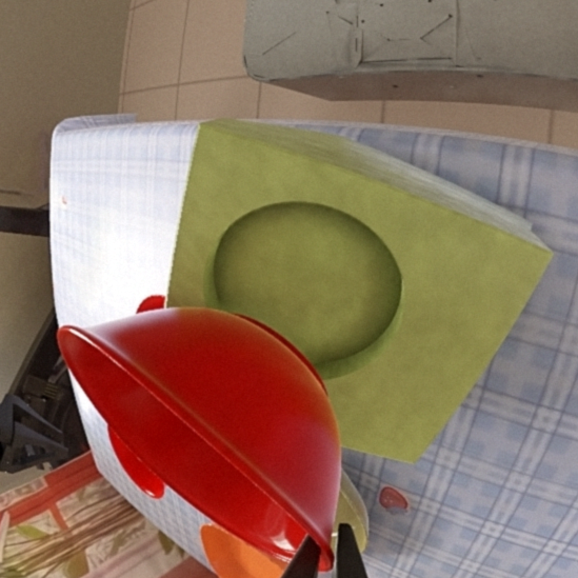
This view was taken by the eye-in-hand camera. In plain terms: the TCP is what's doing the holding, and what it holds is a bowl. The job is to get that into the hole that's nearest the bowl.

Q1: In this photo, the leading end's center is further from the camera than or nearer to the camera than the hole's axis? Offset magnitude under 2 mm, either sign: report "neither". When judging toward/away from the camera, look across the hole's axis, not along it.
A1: further

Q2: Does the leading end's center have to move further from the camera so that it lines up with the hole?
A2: no

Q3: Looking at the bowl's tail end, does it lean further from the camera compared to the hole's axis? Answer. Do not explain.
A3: yes

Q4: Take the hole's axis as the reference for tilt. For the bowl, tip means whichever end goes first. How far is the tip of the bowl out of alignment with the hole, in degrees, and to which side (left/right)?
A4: 20 degrees, right

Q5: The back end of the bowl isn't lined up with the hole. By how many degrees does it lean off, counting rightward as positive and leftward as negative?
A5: -20°
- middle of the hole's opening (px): (300, 301)
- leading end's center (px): (264, 372)
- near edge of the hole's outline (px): (332, 207)
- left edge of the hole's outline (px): (204, 269)
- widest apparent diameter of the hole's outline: 204 px
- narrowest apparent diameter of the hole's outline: 176 px
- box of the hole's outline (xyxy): [203, 202, 404, 380]
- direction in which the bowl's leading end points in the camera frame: [0.51, -0.50, 0.70]
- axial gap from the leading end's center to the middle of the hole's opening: 22 mm
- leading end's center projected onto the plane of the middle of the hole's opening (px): (275, 339)
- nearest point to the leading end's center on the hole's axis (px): (291, 333)
